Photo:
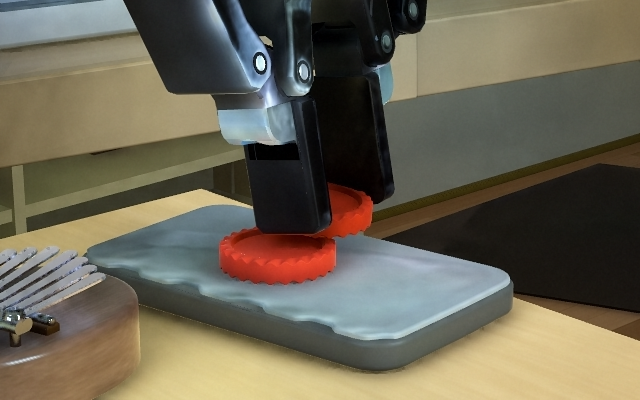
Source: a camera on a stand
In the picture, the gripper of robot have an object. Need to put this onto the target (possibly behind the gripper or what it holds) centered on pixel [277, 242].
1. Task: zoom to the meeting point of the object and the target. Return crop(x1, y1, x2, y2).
crop(140, 40, 500, 400)
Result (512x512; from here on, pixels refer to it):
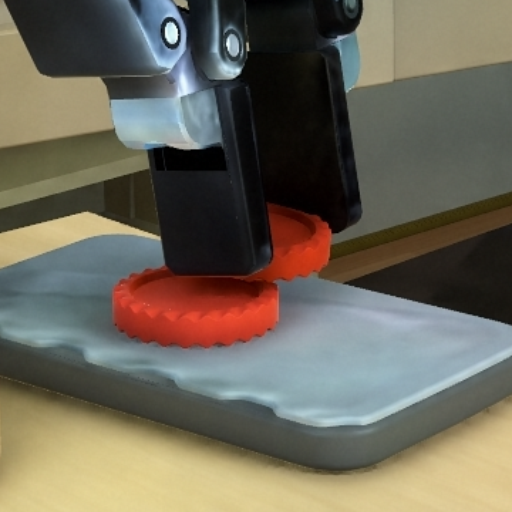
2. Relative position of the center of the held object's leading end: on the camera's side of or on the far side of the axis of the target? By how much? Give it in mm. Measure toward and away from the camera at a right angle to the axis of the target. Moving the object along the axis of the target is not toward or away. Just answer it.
Far side, 13.4 mm
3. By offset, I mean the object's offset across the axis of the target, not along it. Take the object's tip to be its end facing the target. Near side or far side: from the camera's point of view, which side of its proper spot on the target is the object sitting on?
Far side
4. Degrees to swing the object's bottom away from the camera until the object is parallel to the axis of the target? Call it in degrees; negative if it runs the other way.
-2
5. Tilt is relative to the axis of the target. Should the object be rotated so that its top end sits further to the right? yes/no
no
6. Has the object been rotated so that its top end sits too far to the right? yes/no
yes
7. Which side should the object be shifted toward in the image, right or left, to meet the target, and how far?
Left, 10.3 mm
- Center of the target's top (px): (195, 287)
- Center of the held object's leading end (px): (248, 254)
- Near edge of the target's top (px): (195, 315)
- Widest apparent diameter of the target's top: 165 px
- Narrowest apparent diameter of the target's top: 54 px
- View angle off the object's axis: 70°
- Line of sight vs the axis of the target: 71°
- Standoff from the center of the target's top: 2.3 mm
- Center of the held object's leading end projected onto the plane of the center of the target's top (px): (248, 265)
